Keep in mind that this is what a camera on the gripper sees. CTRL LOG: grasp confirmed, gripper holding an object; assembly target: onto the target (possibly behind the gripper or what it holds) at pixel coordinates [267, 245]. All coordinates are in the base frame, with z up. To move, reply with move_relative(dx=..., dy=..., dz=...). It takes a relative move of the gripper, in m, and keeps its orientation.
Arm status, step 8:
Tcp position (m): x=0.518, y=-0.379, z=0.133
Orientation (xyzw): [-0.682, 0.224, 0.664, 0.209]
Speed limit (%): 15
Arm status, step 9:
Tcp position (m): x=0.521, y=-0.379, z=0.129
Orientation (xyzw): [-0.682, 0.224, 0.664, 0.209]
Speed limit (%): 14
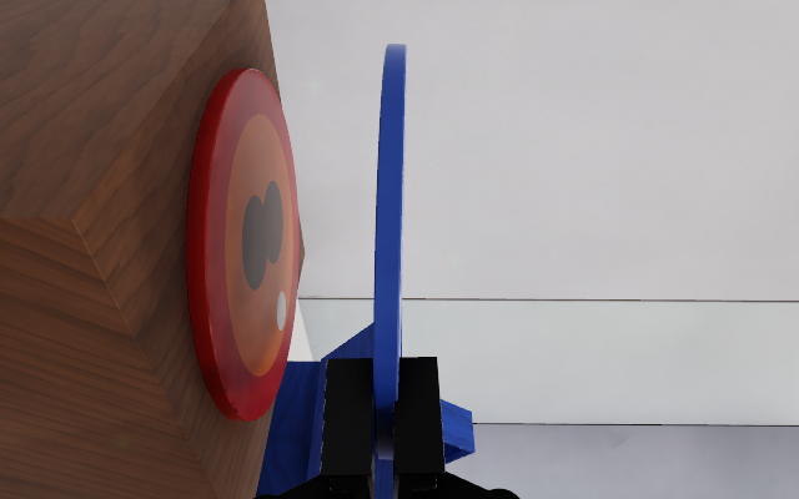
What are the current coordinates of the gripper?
x=0.521, y=-0.379, z=0.129

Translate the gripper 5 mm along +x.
move_relative(dx=0.005, dy=0.000, dz=0.000)

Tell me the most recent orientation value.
[-0.682, 0.224, 0.664, 0.209]

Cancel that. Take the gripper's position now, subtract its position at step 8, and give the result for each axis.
x=0.003, y=0.000, z=-0.004
